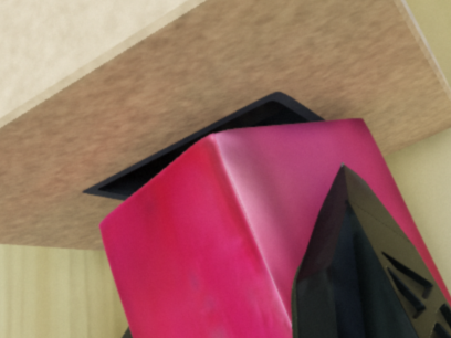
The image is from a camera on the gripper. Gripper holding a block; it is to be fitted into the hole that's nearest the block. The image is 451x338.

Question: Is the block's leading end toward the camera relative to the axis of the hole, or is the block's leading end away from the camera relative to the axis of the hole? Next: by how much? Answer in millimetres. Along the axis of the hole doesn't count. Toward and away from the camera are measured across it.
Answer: 10.0 mm toward

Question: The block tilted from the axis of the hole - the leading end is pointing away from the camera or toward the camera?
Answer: toward

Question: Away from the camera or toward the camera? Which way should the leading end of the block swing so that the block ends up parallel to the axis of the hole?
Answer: away

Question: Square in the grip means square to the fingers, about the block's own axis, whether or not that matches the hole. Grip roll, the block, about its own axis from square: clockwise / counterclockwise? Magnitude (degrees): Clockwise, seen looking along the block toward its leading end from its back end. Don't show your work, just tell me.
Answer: 7° counterclockwise

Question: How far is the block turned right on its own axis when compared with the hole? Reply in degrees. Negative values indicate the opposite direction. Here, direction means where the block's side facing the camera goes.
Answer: -22

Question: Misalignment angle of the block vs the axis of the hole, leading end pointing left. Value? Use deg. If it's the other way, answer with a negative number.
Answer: 4

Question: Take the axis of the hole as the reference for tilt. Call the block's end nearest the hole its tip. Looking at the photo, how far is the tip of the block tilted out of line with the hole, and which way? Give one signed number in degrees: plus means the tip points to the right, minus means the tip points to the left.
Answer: -4°

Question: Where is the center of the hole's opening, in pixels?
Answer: (232, 165)

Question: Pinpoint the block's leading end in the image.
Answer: (230, 169)

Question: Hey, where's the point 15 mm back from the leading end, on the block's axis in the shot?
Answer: (259, 242)

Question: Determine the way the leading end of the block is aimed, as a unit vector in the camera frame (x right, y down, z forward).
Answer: [-0.36, -0.89, 0.27]

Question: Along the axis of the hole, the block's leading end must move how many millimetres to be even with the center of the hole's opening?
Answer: 4.0 mm

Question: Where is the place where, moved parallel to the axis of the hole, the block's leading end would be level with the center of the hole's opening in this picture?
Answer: (224, 150)

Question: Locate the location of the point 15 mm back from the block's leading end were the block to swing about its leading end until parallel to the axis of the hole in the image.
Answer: (253, 243)
